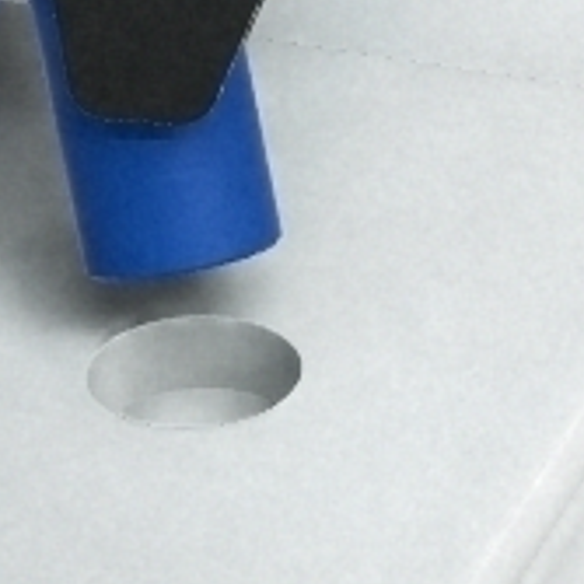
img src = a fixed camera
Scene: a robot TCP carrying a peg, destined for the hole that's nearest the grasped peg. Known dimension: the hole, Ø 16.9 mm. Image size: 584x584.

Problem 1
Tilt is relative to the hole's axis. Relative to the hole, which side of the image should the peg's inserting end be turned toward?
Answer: Left

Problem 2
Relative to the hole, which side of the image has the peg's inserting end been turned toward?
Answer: Right

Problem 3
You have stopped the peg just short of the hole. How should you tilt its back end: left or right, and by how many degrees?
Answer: Right, 8°

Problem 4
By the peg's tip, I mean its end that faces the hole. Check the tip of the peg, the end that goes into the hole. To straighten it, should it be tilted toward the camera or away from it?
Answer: Away from it

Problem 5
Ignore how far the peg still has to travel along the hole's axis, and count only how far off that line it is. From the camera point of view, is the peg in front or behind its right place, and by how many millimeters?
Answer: Behind, 4.4 mm
